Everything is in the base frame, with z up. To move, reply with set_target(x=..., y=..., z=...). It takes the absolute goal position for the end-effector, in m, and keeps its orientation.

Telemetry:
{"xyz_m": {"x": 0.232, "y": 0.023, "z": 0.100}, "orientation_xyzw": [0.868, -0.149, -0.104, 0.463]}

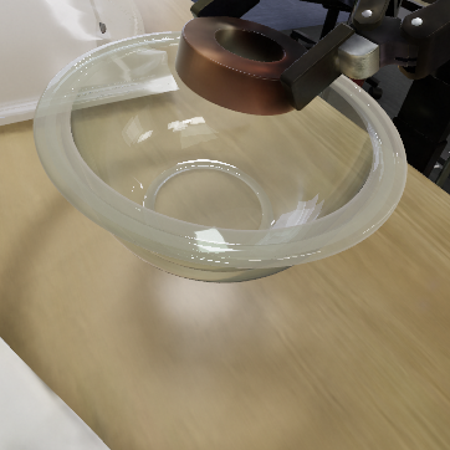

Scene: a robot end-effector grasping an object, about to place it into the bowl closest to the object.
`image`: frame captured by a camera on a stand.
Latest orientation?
[0.868, -0.149, -0.104, 0.463]
